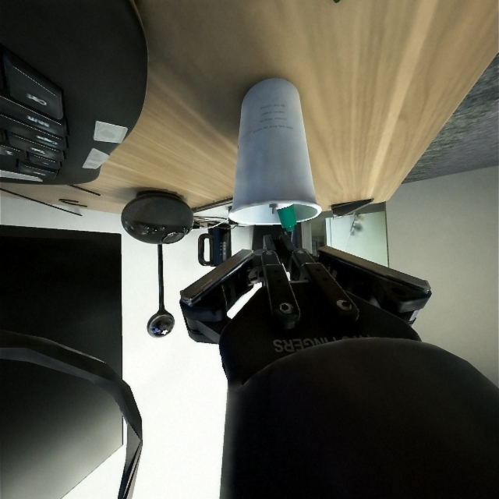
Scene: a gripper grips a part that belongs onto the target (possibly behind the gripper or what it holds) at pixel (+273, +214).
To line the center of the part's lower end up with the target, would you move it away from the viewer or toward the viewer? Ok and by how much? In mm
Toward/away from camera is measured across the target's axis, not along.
Unclear from this view: somewhere between 12.0 mm toward and 6.0 mm away. I'd look again from closer, or from another side.

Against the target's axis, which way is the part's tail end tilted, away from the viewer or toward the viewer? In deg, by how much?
Toward, 2.9°
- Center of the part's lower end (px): (274, 240)
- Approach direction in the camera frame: [-0.04, -1.00, 0.02]
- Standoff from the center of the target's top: 26.4 mm
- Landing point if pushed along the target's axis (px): (273, 214)
